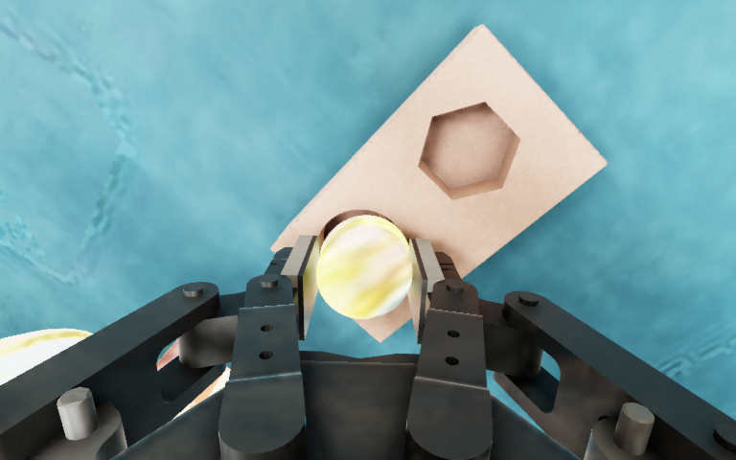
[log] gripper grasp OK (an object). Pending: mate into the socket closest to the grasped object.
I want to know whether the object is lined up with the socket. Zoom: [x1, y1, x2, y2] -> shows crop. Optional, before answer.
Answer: [290, 160, 460, 330]
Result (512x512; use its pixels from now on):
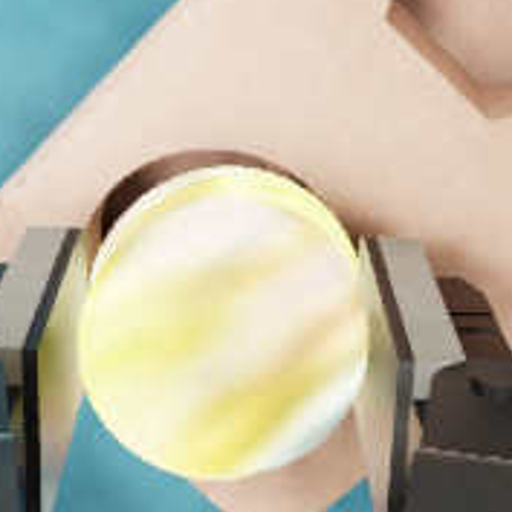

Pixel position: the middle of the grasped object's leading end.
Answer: [224, 298]

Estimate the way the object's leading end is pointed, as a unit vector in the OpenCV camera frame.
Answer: [0.01, -0.17, 0.99]

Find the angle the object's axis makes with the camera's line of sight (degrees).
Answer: 14 degrees

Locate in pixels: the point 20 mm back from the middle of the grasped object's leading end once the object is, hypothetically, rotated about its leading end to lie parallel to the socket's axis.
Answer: [200, 377]

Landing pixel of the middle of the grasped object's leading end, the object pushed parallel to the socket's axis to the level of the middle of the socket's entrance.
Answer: [228, 284]

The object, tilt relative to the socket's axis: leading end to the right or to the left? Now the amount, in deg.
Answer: Left, 3 degrees

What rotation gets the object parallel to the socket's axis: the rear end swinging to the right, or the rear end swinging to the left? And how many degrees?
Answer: Left, 3 degrees

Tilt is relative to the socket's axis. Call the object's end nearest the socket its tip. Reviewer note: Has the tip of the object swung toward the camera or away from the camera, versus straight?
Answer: The tip has swung 15° away from the camera.

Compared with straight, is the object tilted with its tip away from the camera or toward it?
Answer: It's tilted with its tip away from the camera.
